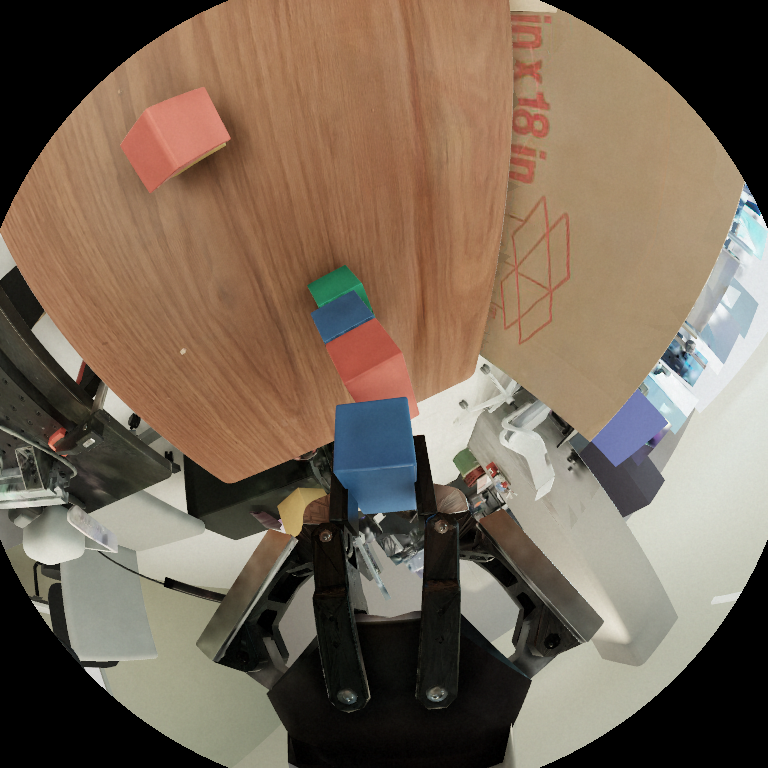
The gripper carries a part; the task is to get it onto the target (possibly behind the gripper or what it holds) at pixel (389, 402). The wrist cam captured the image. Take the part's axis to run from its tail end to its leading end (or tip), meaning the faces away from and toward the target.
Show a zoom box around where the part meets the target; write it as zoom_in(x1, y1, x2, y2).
zoom_in(180, 310, 450, 580)
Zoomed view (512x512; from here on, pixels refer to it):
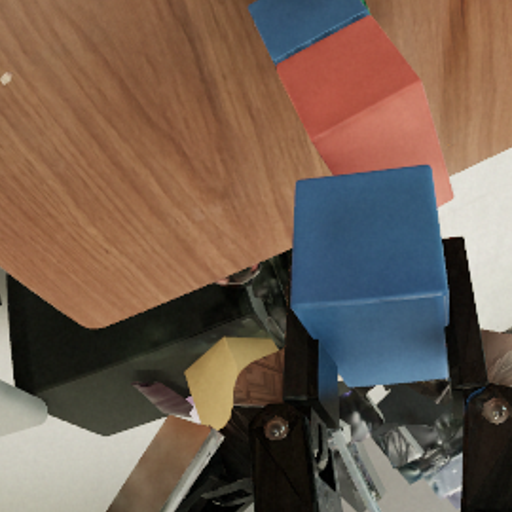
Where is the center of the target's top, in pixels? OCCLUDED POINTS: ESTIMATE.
(396,175)
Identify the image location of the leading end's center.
(379,240)
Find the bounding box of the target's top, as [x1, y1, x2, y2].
[309, 79, 456, 244]
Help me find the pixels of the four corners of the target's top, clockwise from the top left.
(309,142), (424,79), (456,198), (376,244)
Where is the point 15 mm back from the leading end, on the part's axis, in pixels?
(383,295)
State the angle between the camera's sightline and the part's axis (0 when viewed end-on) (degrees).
60°
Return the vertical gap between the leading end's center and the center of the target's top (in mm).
16 mm
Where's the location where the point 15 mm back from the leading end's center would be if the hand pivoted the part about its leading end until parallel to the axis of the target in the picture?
(406,289)
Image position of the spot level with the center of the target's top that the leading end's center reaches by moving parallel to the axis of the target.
(354,193)
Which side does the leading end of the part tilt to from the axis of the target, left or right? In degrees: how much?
Right, 21°
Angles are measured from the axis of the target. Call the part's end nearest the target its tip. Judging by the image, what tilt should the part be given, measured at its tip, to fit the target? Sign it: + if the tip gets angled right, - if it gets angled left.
-21°
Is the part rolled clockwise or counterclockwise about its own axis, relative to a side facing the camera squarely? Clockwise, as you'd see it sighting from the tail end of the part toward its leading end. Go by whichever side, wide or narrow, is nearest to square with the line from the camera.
Counterclockwise
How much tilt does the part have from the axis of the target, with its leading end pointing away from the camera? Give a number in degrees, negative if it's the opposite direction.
+6
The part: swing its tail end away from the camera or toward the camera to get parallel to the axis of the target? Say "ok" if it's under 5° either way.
Away
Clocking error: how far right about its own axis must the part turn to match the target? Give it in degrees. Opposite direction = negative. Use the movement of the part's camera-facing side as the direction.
-8
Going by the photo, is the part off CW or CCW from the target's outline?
It's off 8° CW.
